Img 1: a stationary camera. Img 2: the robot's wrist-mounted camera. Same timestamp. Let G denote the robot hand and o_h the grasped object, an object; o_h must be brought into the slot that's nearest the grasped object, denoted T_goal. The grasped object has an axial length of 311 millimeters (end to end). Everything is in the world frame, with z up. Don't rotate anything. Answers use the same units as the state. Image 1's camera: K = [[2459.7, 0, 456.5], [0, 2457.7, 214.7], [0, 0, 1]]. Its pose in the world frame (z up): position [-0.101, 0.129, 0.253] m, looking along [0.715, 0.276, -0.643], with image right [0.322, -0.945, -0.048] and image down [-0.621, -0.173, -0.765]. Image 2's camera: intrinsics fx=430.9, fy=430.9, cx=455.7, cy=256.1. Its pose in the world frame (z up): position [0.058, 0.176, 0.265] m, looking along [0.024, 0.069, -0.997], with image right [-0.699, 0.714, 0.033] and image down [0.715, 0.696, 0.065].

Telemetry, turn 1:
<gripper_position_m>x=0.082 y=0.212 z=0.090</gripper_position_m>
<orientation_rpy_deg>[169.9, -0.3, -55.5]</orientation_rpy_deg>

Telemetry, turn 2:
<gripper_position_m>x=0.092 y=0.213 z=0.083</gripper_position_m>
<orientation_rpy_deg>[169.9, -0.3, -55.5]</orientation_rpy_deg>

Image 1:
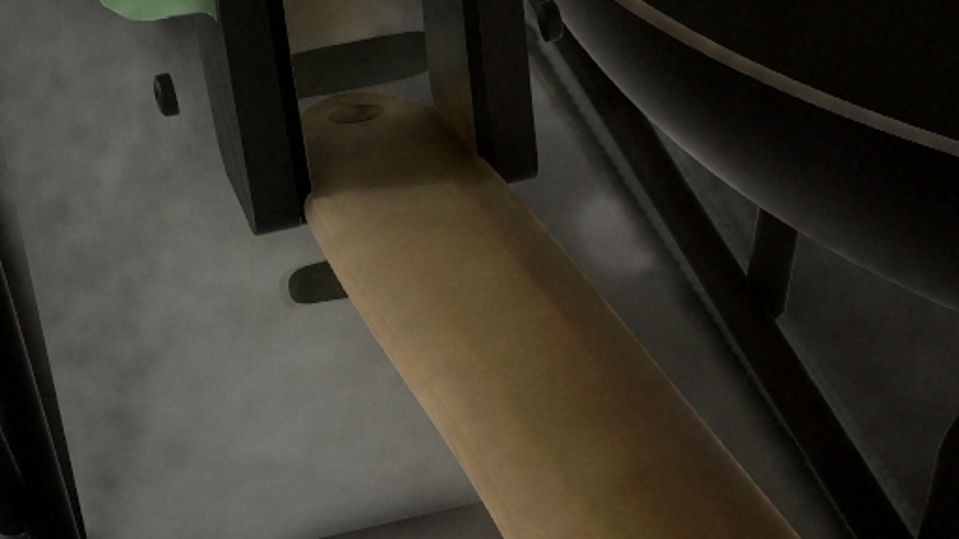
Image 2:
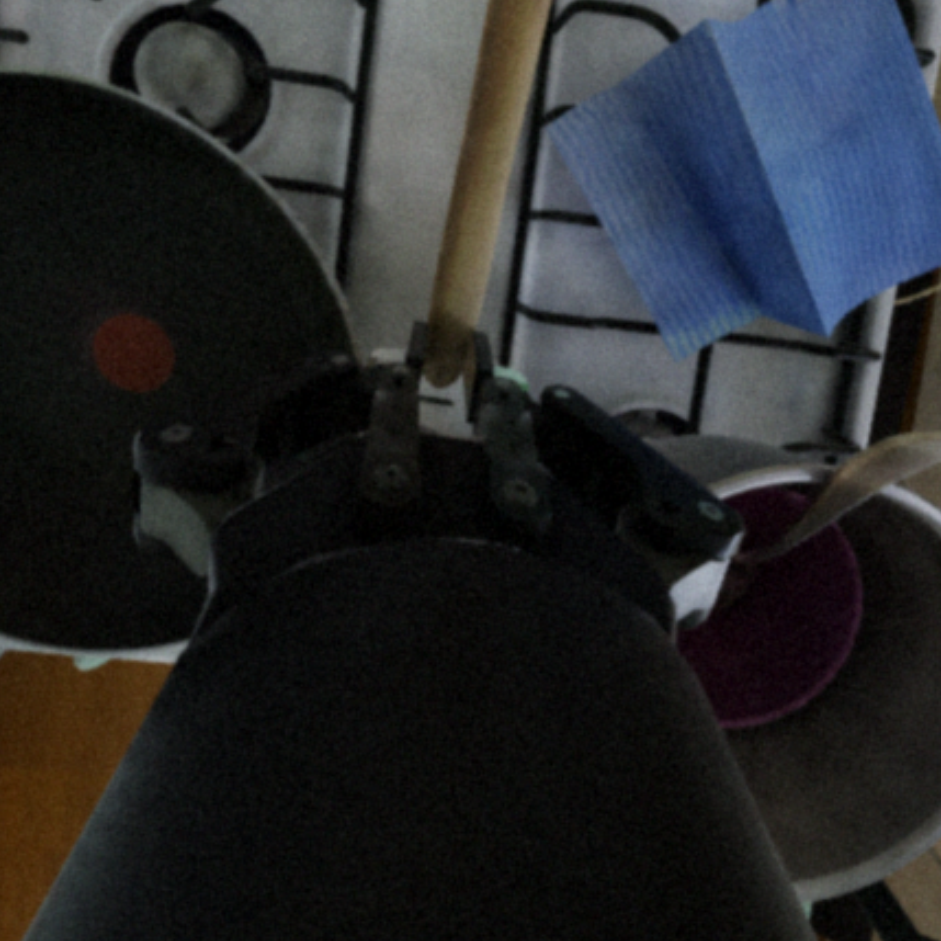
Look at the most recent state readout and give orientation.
[169.9, -0.3, -55.5]
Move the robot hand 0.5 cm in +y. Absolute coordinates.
x=0.092 y=0.218 z=0.083
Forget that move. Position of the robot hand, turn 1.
x=0.082 y=0.212 z=0.090
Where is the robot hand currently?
x=0.092 y=0.213 z=0.083
